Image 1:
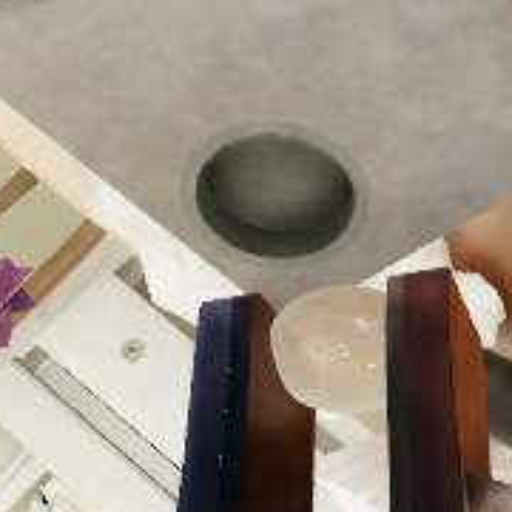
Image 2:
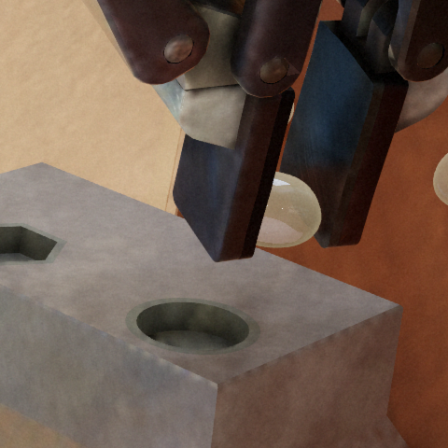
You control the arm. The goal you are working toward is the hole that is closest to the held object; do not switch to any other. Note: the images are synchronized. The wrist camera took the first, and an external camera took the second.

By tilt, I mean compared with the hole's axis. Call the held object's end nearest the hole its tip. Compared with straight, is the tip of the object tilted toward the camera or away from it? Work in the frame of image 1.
The tip is tilted 8° toward the camera.
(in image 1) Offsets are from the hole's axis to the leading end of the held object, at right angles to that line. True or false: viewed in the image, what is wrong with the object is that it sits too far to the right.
True
